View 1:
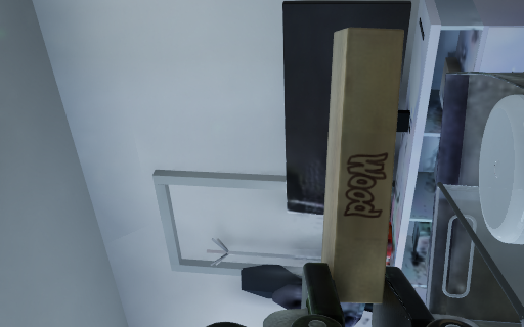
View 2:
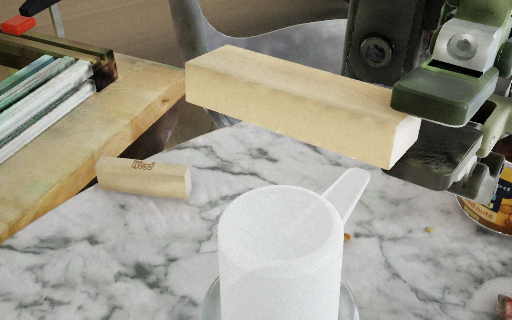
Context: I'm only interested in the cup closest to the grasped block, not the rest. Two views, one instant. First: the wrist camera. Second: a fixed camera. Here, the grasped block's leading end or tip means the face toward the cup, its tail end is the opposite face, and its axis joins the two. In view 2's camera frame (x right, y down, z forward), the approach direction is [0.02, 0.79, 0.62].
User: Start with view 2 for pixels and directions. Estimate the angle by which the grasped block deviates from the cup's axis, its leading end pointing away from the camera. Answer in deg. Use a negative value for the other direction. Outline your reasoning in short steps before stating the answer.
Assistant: If it were straight, the grasped block would be seen about 56° from end-on
It's seen about 64° from end-on
Its tail end leans 64 - 56 = 8° farther from the camera, so its leading end points closer to the camera
=> -8

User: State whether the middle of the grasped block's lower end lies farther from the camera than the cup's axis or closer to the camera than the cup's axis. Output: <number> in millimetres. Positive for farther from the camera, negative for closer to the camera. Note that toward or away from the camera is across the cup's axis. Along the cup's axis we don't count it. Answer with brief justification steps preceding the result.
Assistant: View 2: leading end at (296, 120), cup at (280, 221)
View 1: leading end at (382, 164), cup at (495, 168)
Let g be the gap along the axis, d the offset away from view 2's camera, and s the offset to the right in view 2
s ≈ 4.8 mm
In view 2 it looks 33.3 mm out along the axis: 0.72 g + 0.7 d - 0.01 s = 33.3
In view 1 it looks 29.6 mm out along the axis: 0.96 g - 0.25 d - 0.09 s = 29.6
Solving: g = 34.5 mm, d = 12.2 mm
=> 12.2

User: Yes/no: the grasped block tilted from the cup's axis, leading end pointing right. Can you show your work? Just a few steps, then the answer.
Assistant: Leading end at (296, 120)
10 mm back along its center line: (299, 92)
If it were straight, that would be at (297, 94)
The difference has a component of 2.1 px right
At about 3.13 px/mm, that's 2.1 / 3.13 = 0.7 mm
Its tail end leans asin(0.7 / 10) = 4° that way, so its leading end points left
=> No

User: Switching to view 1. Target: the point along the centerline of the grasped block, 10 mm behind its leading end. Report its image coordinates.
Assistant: (348, 163)

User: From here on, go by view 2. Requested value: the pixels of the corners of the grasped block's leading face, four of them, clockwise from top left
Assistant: (184, 101), (226, 80), (417, 140), (388, 171)

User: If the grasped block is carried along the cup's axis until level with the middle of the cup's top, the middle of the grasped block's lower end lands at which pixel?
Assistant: (294, 197)

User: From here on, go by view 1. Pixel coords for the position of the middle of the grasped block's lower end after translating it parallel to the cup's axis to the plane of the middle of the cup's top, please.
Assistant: (508, 170)
